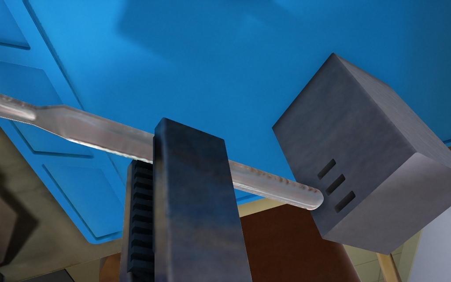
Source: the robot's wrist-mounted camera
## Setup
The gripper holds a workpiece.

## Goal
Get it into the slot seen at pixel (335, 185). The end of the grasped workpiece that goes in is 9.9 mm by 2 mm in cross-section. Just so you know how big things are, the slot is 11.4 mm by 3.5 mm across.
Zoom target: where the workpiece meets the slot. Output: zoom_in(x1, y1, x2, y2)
zoom_in(260, 150, 360, 250)
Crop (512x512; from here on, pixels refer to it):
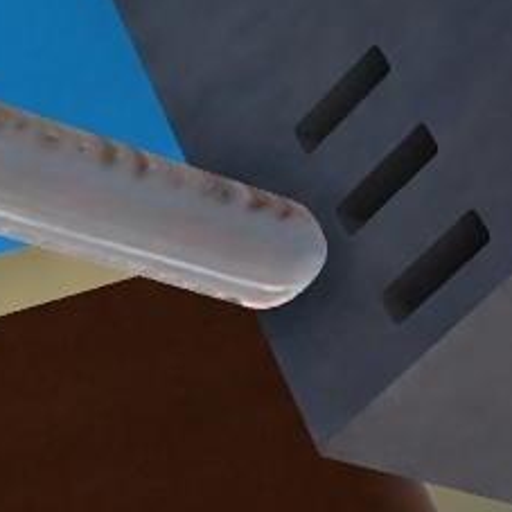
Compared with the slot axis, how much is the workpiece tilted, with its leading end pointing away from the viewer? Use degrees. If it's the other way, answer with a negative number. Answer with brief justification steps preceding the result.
Leading end at (311, 270)
30 mm back along its center line: (36, 185)
If it were straight, that would be at (34, 183)
The difference has a component of 2.9 px toward the viewer
At about 7.75 px/mm, that's 2.9 / 7.75 = 0.4 mm
Its tail end leans asin(0.4 / 30) = 1° that way, so its leading end points away from the viewer
So: +1
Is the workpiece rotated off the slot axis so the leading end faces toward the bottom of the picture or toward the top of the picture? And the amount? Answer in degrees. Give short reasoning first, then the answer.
Leading end at (311, 270)
30 mm back along its center line: (36, 185)
If it were straight, that would be at (34, 183)
The difference has a component of 0.3 px toward the bottom of the picture
At about 13.05 px/mm, that's 0.3 / 13.05 = 0.0 mm
Its tail end leans asin(0.0 / 30) = 0° that way
So: 0°
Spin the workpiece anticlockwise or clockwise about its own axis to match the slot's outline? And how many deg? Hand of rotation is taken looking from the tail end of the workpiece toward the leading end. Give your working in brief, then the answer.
Across its leading end, its midline runs from (289, 301) to (333, 239)
Matched to the slot, that would run from (286, 295) to (337, 245)
So it's rolled about 12° anticlockwise
So: clockwise, 12°
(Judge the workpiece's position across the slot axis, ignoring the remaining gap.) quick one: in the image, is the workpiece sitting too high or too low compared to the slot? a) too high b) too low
b
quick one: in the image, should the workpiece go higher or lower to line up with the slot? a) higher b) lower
a
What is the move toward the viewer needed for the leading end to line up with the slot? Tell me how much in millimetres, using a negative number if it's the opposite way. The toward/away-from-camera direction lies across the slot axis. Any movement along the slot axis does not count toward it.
+2.0
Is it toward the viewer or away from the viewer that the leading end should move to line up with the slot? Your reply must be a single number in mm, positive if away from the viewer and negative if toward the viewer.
-2.0
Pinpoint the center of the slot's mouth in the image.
(385, 180)
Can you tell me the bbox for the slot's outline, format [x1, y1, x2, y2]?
[333, 120, 440, 239]
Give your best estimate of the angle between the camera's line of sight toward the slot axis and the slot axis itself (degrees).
45°
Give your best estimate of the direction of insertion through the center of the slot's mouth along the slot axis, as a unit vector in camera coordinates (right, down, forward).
[0.83, 0.30, 0.47]
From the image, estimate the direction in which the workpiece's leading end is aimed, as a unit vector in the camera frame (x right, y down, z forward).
[0.82, 0.30, 0.48]
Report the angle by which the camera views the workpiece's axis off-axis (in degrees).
45°
